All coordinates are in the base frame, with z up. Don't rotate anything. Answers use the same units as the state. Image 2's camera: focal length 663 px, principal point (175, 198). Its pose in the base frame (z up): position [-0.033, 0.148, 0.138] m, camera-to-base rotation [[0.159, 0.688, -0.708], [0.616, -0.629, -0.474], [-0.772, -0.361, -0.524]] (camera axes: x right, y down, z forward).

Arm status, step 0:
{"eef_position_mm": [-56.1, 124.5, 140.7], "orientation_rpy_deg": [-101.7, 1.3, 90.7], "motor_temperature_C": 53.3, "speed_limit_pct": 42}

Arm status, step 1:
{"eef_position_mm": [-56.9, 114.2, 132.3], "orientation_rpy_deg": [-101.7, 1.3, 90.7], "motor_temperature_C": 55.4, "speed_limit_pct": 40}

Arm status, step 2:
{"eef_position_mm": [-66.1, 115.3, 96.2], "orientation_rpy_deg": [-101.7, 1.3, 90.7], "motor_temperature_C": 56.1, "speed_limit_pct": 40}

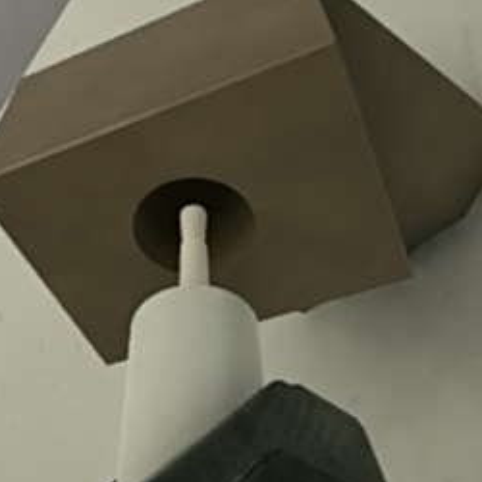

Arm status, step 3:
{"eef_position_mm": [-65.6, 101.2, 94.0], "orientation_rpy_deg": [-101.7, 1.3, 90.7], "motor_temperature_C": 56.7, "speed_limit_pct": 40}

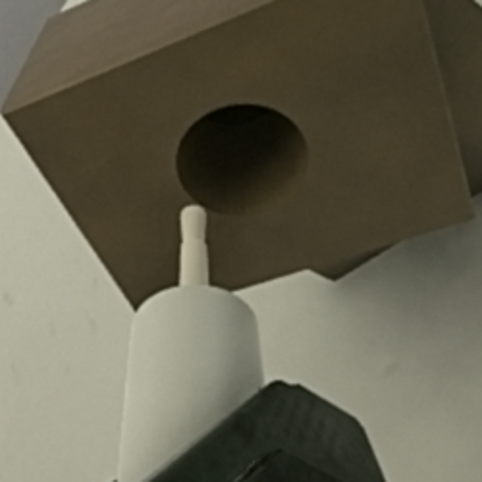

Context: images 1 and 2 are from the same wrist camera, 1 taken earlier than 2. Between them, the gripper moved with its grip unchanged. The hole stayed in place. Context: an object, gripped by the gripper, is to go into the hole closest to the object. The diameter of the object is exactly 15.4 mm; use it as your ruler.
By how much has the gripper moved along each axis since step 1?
[-8.7, -13.0, -38.3]
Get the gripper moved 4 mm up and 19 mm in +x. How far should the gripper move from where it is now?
[19.0, 0.0, 4.0]
